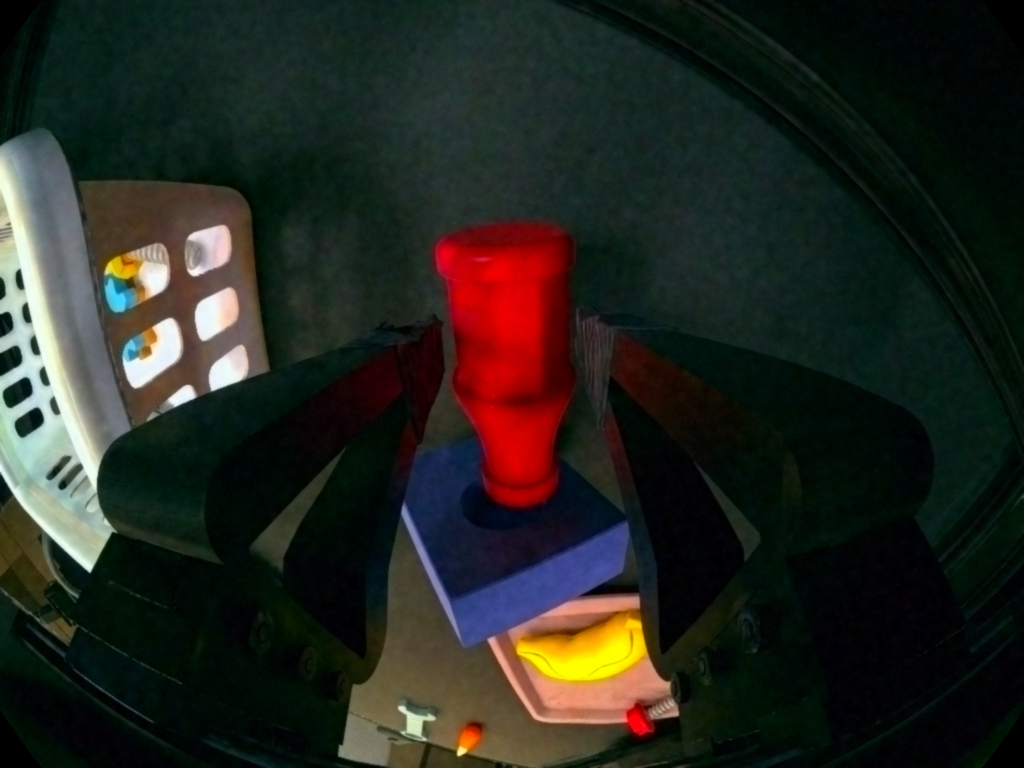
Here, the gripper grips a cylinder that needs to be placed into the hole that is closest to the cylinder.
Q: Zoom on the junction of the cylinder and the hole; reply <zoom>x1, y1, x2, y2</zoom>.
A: <zoom>310, 260, 740, 690</zoom>
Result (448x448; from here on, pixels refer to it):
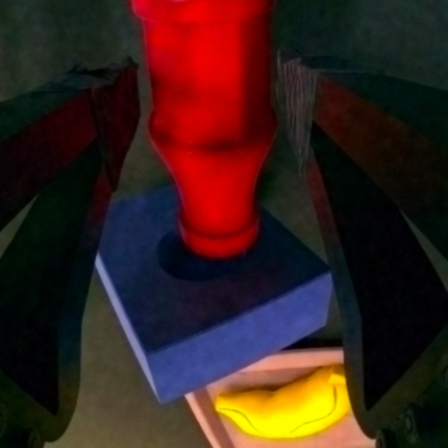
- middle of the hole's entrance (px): (200, 249)
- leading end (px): (220, 231)
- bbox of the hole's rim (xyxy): [155, 221, 245, 281]
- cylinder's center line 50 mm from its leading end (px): (209, 77)
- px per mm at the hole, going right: 3.2
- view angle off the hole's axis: 49°
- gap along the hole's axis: 0.69 cm
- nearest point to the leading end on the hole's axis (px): (198, 232)
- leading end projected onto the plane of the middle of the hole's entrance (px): (221, 248)

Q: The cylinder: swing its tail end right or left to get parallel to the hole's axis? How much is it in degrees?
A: 0°

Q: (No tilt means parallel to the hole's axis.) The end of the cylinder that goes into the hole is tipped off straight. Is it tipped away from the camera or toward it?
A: away

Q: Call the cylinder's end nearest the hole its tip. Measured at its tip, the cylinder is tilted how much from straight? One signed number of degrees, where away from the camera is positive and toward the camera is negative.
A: +5°
